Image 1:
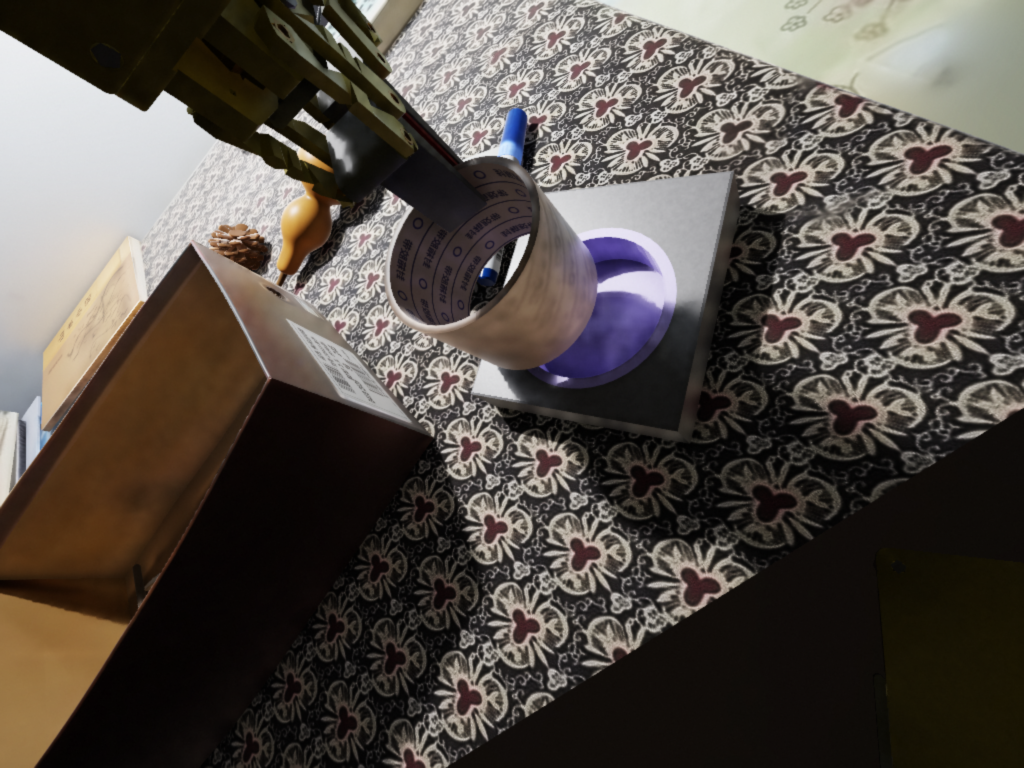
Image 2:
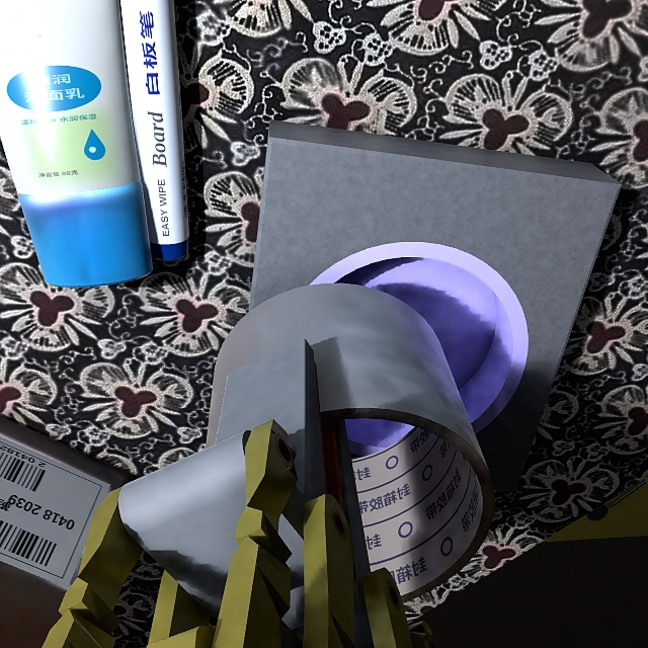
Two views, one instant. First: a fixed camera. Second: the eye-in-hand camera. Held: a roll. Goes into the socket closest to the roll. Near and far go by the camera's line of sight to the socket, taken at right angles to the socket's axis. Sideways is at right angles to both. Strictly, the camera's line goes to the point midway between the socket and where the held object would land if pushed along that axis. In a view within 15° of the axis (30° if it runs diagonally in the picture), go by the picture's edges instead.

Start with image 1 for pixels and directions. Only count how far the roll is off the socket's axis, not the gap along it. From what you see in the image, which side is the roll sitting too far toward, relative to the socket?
The left
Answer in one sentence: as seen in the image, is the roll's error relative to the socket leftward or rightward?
Its error is leftward.
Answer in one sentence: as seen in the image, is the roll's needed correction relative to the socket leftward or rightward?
Its needed correction is rightward.
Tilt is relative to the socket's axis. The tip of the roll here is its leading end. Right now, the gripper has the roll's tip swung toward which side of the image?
Right
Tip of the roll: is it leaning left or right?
Right.
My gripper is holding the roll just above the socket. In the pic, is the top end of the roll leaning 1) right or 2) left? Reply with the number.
2
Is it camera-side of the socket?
No.
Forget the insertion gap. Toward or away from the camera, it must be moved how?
Toward the camera
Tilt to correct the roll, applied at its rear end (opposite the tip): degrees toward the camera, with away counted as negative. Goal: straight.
-4°
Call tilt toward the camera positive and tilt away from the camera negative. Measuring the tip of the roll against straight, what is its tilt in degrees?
-4°
